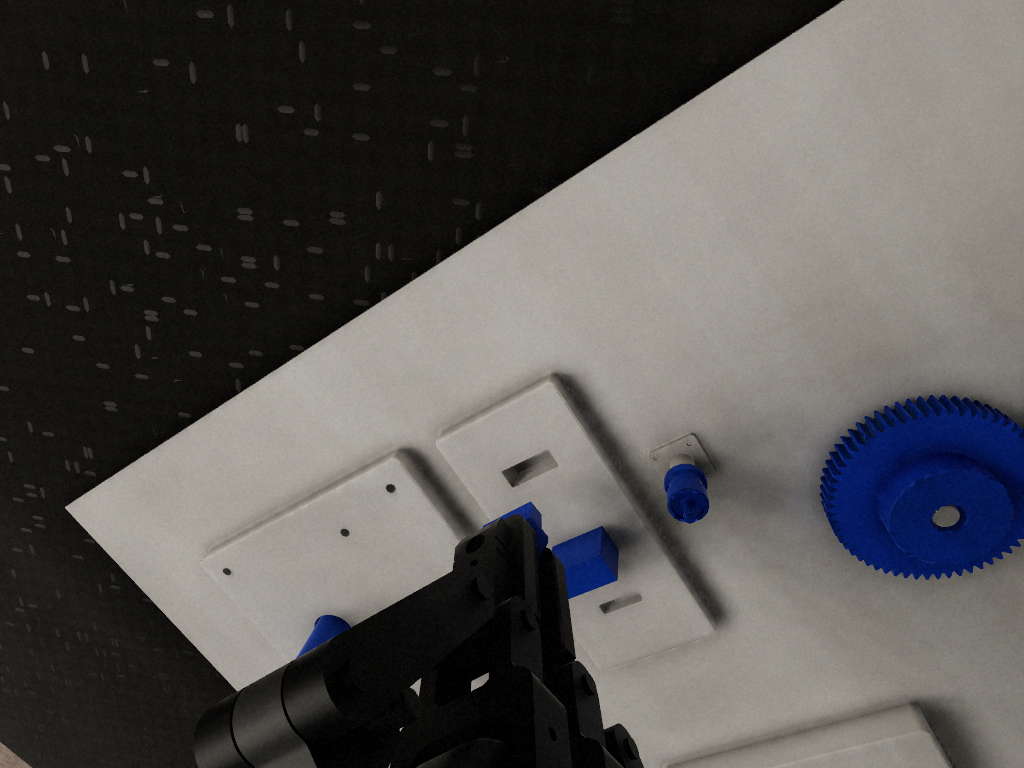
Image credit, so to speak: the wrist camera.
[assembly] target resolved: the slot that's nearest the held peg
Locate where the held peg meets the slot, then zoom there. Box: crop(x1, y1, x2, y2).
crop(450, 410, 610, 570)
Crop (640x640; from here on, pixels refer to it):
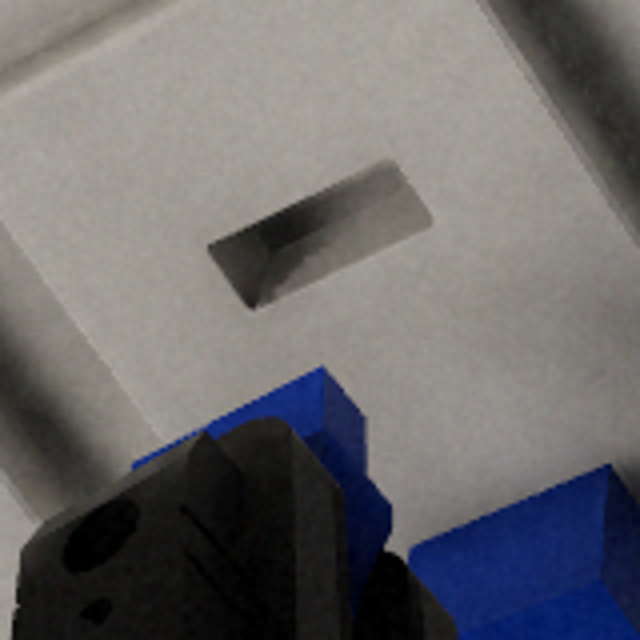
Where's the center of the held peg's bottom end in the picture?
(247, 441)
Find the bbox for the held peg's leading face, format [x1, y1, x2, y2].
[130, 364, 366, 515]
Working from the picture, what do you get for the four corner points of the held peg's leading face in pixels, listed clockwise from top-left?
(130, 463), (323, 364), (366, 418), (175, 515)
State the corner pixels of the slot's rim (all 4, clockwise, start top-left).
(205, 247), (391, 157), (437, 226), (251, 313)
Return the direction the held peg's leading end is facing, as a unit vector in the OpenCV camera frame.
[0.03, -0.46, 0.89]
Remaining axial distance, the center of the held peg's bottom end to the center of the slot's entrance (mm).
24.5 mm
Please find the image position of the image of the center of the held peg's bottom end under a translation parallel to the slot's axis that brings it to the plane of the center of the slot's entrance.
(296, 278)
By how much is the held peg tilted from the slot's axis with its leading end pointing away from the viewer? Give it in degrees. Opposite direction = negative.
-2
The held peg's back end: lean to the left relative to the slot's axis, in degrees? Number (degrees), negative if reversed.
-9
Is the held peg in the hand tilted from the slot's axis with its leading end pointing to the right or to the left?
Left
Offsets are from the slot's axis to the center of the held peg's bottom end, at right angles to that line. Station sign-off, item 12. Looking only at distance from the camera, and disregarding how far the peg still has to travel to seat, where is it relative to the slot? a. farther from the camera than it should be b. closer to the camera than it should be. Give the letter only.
a
